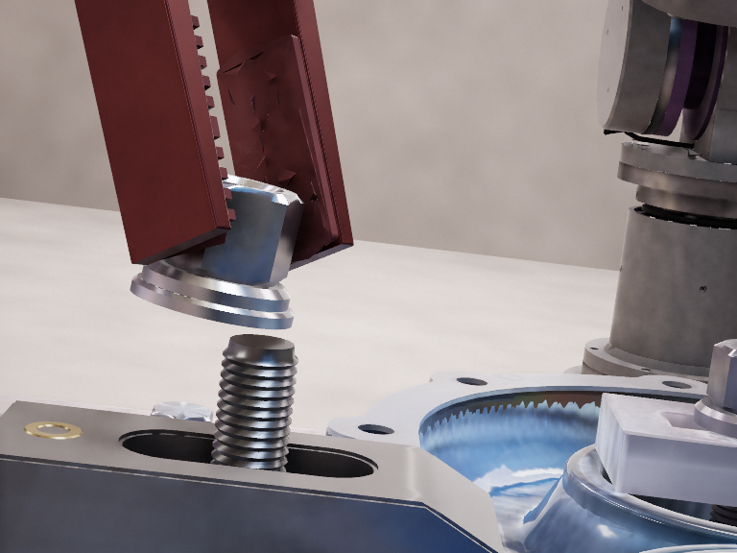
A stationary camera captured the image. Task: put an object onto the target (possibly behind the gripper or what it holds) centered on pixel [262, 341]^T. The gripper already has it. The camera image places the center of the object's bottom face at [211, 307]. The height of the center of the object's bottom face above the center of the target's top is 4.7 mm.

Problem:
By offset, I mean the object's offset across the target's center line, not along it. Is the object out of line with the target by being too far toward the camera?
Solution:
No
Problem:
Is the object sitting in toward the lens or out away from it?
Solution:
out
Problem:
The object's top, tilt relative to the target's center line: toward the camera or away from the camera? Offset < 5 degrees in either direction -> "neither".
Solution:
neither
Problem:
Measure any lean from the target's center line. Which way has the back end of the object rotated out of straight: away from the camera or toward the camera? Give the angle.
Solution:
Away from the camera, 3°
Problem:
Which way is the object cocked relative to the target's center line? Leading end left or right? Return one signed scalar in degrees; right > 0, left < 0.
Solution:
-7
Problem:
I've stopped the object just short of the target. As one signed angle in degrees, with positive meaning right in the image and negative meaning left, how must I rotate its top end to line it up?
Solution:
-7°
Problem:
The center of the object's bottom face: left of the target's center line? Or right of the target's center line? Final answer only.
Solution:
Left
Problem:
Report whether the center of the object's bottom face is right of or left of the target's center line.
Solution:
Left
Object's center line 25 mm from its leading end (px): [240, 181]
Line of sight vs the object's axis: 81 degrees
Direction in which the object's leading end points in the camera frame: [-0.24, 0.97, 0.11]
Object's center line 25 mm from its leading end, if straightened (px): [224, 179]
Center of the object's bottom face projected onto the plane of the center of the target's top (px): [208, 330]
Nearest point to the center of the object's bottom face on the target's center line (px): [265, 317]
